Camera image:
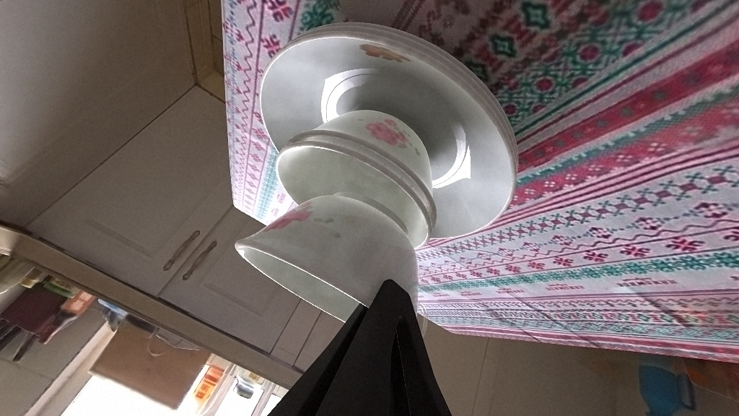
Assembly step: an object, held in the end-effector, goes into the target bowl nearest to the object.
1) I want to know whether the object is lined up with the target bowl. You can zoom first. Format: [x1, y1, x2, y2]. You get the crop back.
[210, 20, 550, 360]
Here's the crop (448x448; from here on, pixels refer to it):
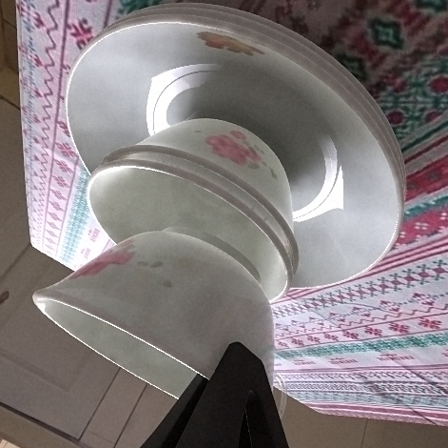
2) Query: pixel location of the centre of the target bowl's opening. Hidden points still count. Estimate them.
x=183, y=247
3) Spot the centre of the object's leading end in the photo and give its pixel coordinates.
x=208, y=263
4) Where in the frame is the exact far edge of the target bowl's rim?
x=168, y=281
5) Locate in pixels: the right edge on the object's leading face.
x=258, y=291
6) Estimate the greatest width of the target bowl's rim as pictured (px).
214
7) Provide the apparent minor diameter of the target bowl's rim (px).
97
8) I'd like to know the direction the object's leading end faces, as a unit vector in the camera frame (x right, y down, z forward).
[0.44, -0.78, 0.45]
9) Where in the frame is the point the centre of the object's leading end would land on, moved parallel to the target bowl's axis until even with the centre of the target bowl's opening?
x=212, y=256
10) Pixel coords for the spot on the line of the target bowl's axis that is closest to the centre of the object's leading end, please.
x=179, y=253
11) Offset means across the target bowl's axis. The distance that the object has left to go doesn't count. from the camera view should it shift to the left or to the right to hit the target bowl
to the left
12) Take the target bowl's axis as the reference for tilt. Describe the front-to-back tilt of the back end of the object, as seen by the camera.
Leaning away from the camera
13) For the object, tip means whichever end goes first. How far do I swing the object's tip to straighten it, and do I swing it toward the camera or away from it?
2°, away from the camera
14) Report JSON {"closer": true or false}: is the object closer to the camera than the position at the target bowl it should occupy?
{"closer": true}
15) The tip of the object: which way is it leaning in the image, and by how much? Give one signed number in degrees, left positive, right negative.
-2°
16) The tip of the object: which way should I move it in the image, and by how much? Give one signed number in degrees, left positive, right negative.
2°
